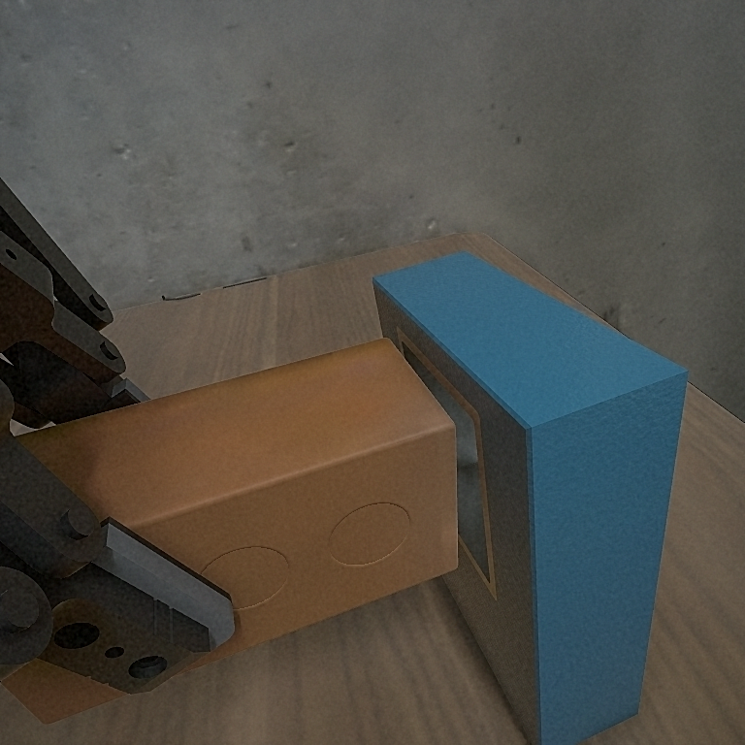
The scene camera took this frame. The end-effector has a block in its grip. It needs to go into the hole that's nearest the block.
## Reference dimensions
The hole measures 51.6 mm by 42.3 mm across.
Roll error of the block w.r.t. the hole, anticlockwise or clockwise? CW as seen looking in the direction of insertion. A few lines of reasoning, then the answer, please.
Across its leading end, its midline runs from (396, 407) to (458, 504)
Matched to the hole, that would run from (396, 412) to (458, 499)
So it's rolled about 5° clockwise
=> Clockwise

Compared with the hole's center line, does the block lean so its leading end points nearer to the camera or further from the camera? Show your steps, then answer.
Leading end at (423, 450)
50 mm back along its center line: (232, 511)
If it were straight, that would be at (235, 517)
The difference has a component of 1.5 px nearer to the camera
At about 0.64 px/mm, that's 1.5 / 0.64 = 2.3 mm
Its tail end leans asin(2.3 / 50) = 3° that way, so its leading end points further from the camera
=> Further

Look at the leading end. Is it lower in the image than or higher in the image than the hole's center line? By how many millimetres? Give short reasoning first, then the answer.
Leading end at (423, 450), hole at (444, 458)
Gap along the axis ≈ 4.4 mm
Pushed straight in, it lands at (439, 445)
Its miss has a component of 13.9 px toward the top of the picture
Scale that way ≈ 3.89 px/mm
Offset = 13.9 / 3.89 = 3.6 mm
=> Higher, 3.6 mm

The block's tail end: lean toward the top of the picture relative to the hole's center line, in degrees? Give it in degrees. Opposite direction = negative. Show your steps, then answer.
Leading end at (423, 450)
50 mm back along its center line: (232, 511)
If it were straight, that would be at (235, 517)
The difference has a component of 6.0 px toward the top of the picture
At about 4.18 px/mm, that's 6.0 / 4.18 = 1.4 mm
Its tail end leans asin(1.4 / 50) = 2° that way, so its leading end points toward the bottom of the picture
=> 2
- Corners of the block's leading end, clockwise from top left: (389, 334), (457, 422), (459, 569), (402, 468)
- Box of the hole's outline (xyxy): [401, 339, 490, 585]
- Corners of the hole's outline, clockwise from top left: (401, 339), (473, 420), (490, 585), (425, 481)
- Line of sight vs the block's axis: 75°
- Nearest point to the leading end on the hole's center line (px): (428, 463)
